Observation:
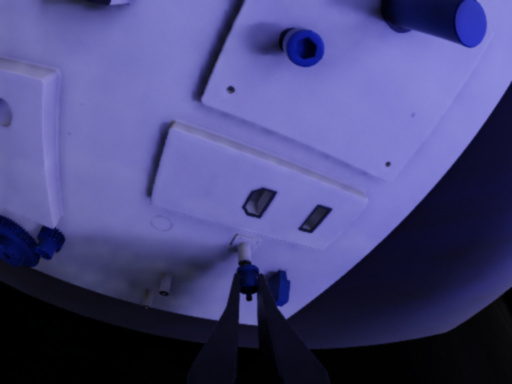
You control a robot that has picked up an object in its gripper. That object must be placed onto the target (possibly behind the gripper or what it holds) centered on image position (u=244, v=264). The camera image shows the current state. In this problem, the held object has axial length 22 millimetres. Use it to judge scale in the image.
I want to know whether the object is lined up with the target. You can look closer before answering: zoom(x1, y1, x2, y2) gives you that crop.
zoom(210, 230, 310, 330)
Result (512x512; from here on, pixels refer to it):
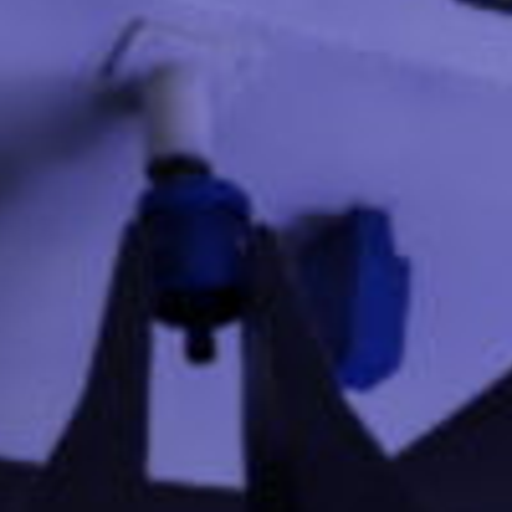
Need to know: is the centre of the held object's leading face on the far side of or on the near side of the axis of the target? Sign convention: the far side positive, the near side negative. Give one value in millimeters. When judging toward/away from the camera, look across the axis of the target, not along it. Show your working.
Leading end at [193, 204], target at [178, 174]
Gap along the axis ≈ 2.2 mm
Pushed straight on, it lands at [192, 190]
Its miss has a component of 16.2 px to the far side
Scale that way ≈ 4.34 px/mm
Offset = 16.2 / 4.34 = 3.7 mm
So: 3.7
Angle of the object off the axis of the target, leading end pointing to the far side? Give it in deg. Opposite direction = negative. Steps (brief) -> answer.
If it were straight, the object would be seen about 57° from end-on
It's seen about 57° from end-on
Its back end leans 57 - 57 = 0°
So: 0
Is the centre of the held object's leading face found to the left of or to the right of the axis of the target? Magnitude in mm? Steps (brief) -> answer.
Leading end at [193, 204], target at [178, 174]
Gap along the axis ≈ 2.2 mm
Pushed straight on, it lands at [192, 190]
Its miss has a component of 13.7 px right
Scale that way ≈ 7.94 px/mm
Offset = 13.7 / 7.94 = 1.7 mm
So: 1.7 mm right
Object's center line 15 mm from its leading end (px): [196, 307]
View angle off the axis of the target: 56°
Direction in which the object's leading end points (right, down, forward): [-0.05, -0.64, 0.77]
